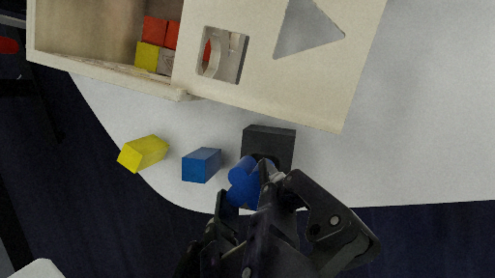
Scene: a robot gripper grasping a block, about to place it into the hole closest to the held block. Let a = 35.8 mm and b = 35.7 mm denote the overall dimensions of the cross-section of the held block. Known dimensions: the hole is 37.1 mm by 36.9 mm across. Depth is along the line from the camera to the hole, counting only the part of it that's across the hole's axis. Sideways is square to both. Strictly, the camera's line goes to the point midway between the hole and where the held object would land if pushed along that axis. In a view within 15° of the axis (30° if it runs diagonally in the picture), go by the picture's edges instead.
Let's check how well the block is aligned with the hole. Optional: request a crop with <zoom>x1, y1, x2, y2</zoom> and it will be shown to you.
<zoom>220, 130, 320, 230</zoom>
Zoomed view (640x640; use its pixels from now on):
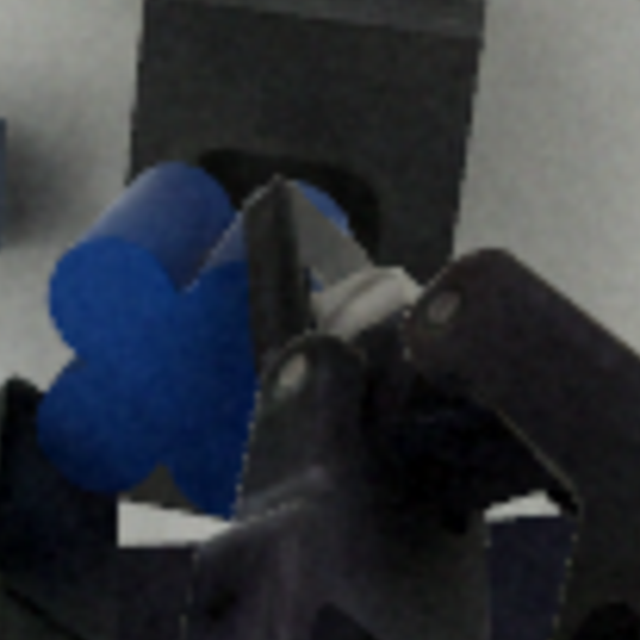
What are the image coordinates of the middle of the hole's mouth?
(269, 257)
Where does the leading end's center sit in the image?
(229, 283)
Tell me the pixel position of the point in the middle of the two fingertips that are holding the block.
(176, 322)
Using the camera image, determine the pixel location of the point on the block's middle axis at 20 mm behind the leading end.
(202, 329)
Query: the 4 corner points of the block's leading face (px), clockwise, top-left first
(128, 154), (358, 190), (329, 412), (107, 371)
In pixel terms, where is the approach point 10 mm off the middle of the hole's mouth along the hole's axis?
(260, 276)
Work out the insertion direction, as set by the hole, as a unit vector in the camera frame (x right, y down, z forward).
[0.21, -0.19, 0.96]
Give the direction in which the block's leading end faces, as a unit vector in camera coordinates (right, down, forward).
[0.22, -0.18, 0.96]
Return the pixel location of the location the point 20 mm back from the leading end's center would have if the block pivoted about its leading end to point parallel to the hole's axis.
(203, 330)
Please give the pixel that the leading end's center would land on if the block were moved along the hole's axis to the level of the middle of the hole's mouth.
(265, 217)
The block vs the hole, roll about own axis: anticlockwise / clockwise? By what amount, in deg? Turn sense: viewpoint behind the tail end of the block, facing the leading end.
0°
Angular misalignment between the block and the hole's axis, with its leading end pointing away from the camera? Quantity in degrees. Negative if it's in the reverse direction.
0
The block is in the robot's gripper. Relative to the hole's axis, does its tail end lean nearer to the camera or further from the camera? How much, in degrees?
0°
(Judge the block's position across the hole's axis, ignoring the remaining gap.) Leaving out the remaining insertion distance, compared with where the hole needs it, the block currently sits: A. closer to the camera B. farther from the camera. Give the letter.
A
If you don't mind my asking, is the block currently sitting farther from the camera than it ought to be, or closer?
closer
